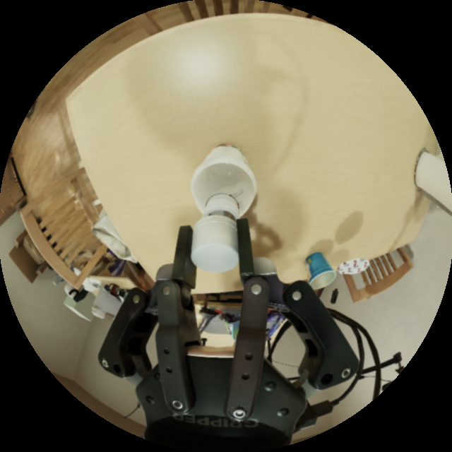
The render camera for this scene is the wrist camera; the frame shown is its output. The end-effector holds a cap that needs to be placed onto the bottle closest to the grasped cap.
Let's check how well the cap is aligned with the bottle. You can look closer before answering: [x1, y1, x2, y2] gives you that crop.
[180, 190, 280, 290]
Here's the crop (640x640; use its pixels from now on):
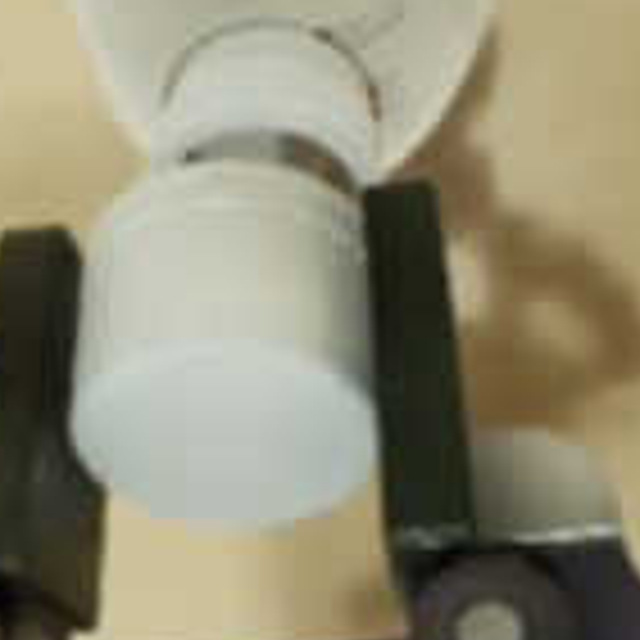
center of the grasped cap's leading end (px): (236, 276)
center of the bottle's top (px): (261, 215)
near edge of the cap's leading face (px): (247, 157)
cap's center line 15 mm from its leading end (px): (229, 382)
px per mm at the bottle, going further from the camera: 7.7
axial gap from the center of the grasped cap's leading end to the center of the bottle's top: 2.1 mm
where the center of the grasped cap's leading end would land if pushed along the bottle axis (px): (238, 264)
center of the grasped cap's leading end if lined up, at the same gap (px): (261, 227)
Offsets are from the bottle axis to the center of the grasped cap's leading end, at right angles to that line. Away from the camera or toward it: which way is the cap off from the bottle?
away
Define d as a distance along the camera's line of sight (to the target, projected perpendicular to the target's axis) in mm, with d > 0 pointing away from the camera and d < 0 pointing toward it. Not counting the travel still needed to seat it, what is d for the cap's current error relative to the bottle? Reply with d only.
6.8
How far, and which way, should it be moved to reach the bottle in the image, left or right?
2.1 mm right
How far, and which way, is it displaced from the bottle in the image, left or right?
2.1 mm left
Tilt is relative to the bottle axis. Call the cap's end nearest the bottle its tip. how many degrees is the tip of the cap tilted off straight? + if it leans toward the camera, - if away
+6°
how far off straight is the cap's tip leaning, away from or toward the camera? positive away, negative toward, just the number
-6°
